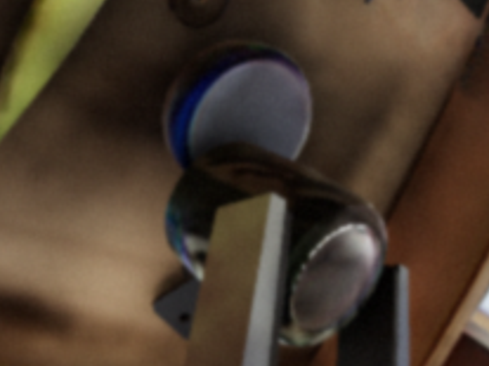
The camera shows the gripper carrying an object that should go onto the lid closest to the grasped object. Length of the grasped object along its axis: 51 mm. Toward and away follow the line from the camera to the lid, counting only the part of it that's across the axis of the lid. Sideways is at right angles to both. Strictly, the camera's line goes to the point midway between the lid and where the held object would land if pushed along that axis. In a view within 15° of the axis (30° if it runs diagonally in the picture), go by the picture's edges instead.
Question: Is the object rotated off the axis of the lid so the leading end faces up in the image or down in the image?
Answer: Down
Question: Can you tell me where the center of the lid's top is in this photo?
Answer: (251, 124)
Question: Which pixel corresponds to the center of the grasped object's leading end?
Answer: (220, 202)
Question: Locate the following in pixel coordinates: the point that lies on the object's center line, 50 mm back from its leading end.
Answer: (337, 270)
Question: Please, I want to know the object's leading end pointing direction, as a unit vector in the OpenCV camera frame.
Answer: [-0.62, -0.15, 0.77]
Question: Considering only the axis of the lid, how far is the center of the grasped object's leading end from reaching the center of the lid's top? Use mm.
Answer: 4 mm
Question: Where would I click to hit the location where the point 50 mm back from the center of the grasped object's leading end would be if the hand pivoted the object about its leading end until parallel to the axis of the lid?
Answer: (325, 294)
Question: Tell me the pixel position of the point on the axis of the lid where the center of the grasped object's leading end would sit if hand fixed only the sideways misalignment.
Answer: (259, 129)
